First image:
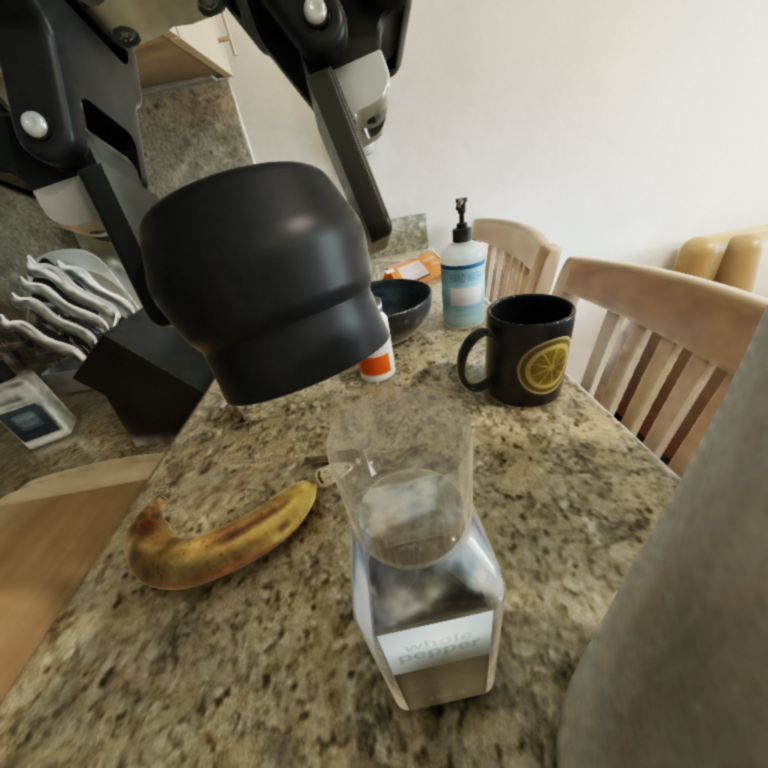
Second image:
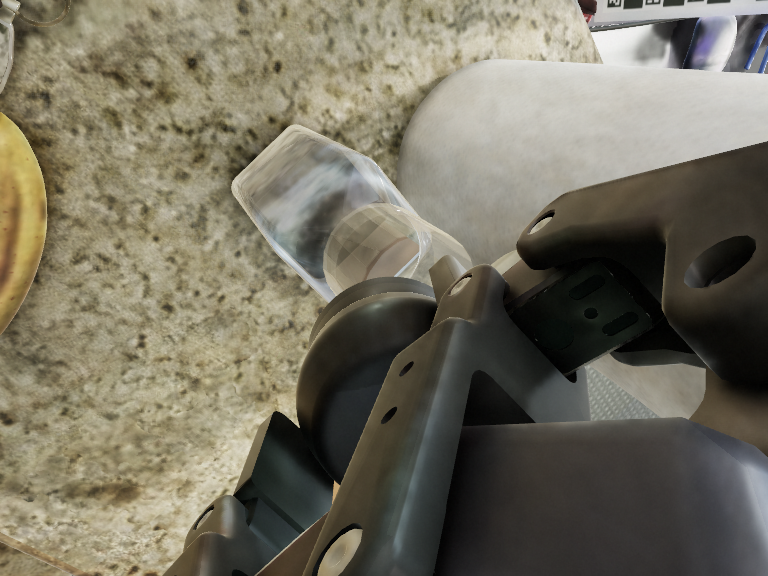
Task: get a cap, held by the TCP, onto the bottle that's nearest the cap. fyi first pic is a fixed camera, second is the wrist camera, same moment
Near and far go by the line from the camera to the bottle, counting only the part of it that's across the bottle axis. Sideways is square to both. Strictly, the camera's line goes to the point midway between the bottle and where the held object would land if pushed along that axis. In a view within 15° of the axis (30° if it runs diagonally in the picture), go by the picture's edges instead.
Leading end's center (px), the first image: (310, 363)
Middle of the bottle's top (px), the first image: (396, 427)
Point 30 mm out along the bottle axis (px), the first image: (381, 338)
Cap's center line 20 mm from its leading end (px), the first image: (279, 294)
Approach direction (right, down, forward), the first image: [0.15, 0.82, 0.56]
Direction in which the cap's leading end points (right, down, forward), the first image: [0.33, 0.88, 0.33]
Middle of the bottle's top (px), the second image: (420, 294)
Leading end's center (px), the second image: (388, 353)
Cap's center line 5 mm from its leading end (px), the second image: (390, 360)
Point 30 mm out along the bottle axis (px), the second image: (465, 332)
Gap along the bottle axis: 22.4 mm
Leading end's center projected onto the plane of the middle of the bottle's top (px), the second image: (361, 322)
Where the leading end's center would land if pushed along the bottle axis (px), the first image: (330, 422)

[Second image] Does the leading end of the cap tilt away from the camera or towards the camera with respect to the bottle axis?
Away

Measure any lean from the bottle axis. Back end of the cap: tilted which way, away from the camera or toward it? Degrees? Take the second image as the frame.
Toward the camera, 15°

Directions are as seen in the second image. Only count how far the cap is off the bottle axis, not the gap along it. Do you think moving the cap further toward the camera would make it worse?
Yes

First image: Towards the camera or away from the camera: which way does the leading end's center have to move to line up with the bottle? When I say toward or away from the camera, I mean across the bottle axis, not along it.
Towards

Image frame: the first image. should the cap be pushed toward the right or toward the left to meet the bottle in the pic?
toward the right

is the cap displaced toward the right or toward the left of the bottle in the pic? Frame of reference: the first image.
toward the left
